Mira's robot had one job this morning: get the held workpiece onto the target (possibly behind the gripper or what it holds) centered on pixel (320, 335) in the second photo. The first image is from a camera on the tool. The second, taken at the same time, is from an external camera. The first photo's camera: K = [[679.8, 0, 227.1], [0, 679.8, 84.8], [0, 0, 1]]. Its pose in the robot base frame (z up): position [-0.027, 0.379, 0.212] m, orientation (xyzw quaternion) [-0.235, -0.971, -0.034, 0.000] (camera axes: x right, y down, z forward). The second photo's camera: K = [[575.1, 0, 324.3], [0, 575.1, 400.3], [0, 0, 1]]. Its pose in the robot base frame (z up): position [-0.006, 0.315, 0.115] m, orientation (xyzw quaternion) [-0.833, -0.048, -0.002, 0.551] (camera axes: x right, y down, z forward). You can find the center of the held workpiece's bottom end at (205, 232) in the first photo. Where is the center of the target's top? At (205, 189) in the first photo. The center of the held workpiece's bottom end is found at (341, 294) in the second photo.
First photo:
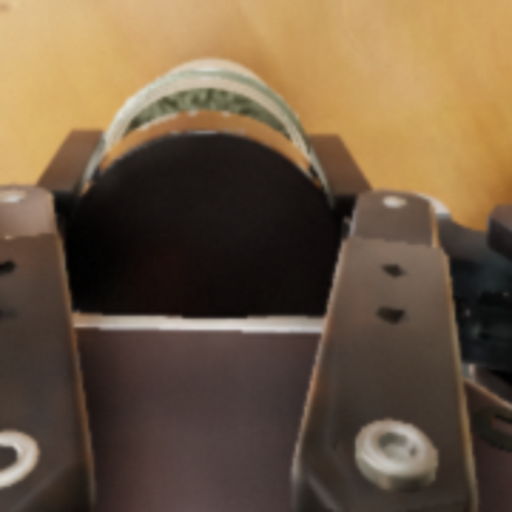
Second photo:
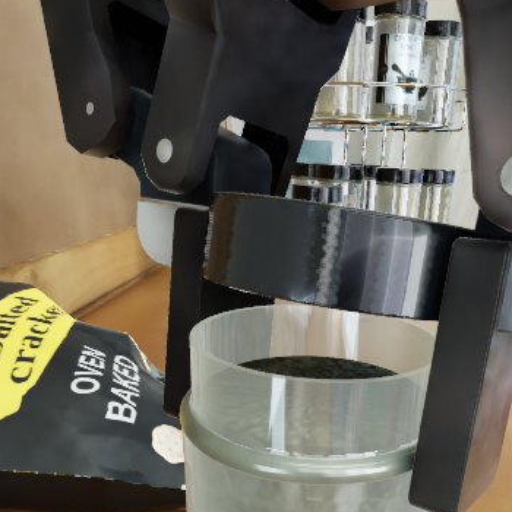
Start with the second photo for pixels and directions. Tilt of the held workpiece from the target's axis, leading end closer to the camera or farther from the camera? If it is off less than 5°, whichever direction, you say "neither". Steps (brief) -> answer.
If it were straight, the held workpiece would be seen about 77° from end-on
It's seen about 85° from end-on
Its tail end leans 85 - 77 = 8° farther from the camera, so its leading end points closer to the camera
So: closer
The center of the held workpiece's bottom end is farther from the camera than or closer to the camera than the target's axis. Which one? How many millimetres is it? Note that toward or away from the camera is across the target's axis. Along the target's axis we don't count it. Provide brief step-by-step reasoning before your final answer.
The second photo: leading end at (341, 294), target at (320, 335)
The first photo: leading end at (205, 232), target at (205, 189)
Let g be the gap along the axis, d the offset away from the second photo's camera, and s the offset to the right in the second photo
s ≈ 3.1 mm
In the second photo it looks 6.8 mm out along the axis: 0.96 g + 0.29 d - 0.01 s = 6.8
In the first photo it looks 7.3 mm out along the axis: 0.22 g + 0.81 d + 0.55 s = 7.3
Solving: g = 5.5 mm, d = 5.4 mm
So: 5.4 mm farther
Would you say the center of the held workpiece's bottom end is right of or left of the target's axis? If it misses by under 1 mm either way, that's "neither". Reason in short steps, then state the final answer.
Leading end at (341, 294), target at (320, 335)
Gap along the axis ≈ 5.4 mm
Pushed straight on, it lands at (339, 327)
Its miss has a component of 19.0 px right
Scale that way ≈ 6.19 px/mm
Offset = 19.0 / 6.19 = 3.1 mm
So: right
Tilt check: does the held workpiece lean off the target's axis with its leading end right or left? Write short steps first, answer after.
Leading end at (341, 294)
10 mm back along its center line: (352, 231)
If it were straight, that would be at (346, 231)
The difference has a component of 5.8 px right
At about 6.39 px/mm, that's 5.8 / 6.39 = 0.9 mm
Its tail end leans asin(0.9 / 10) = 5° that way, so its leading end points left
So: left
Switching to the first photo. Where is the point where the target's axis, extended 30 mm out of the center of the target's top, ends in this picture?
(201, 237)
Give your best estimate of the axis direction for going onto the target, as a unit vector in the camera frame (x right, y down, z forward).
[-0.02, -0.07, 1.00]
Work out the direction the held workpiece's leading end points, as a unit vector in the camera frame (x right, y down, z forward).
[0.00, -0.23, 0.97]
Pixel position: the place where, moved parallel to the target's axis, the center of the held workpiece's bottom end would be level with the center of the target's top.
(205, 223)
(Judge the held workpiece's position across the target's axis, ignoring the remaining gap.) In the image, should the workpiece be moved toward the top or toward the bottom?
Top
